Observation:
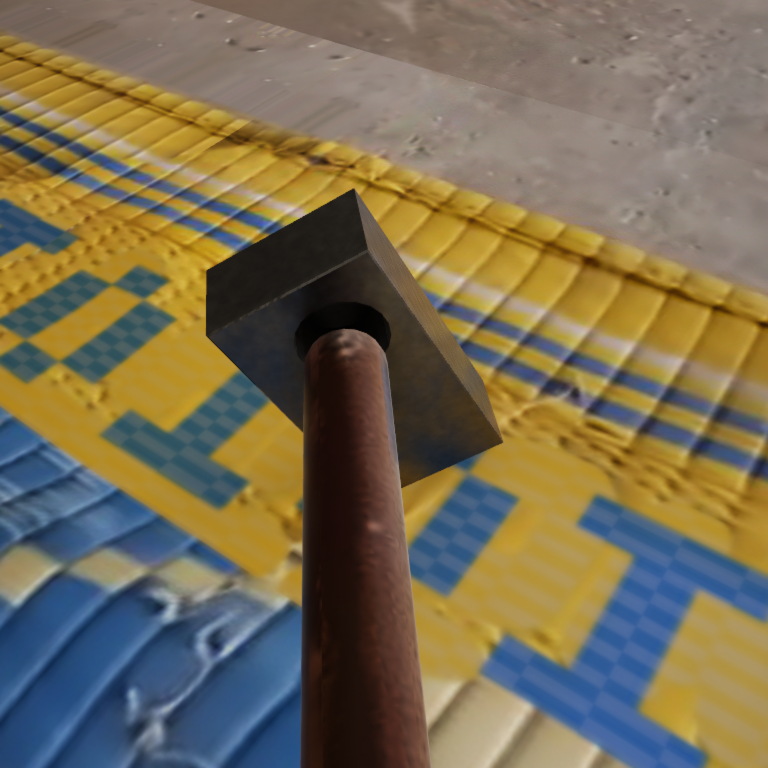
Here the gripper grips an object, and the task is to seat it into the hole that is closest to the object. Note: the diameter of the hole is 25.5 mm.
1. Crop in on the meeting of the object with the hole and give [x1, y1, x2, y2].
[90, 180, 530, 620]
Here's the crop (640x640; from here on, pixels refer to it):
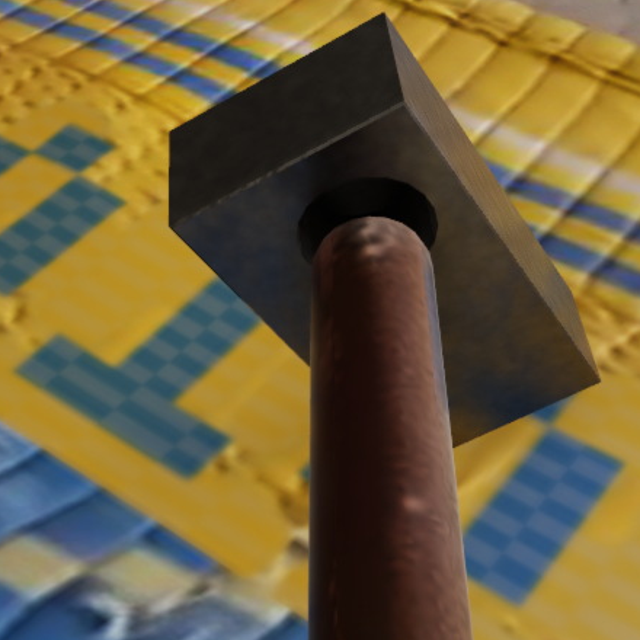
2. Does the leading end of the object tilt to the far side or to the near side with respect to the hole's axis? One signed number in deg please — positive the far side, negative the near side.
4
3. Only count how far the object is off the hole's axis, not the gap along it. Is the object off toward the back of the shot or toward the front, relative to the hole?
Toward the back
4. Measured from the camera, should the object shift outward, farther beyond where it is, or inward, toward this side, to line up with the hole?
Inward
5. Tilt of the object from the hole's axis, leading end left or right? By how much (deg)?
4° right
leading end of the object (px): (371,260)
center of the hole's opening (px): (367,232)
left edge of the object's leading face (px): (314,266)
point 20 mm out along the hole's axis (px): (380,310)
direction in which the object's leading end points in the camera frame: [-0.07, -0.66, 0.75]
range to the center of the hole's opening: 21.9 cm
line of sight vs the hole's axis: 42°
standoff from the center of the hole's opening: 2.4 mm
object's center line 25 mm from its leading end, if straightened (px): (388,360)
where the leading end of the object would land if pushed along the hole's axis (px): (370,251)
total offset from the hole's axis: 4.7 mm
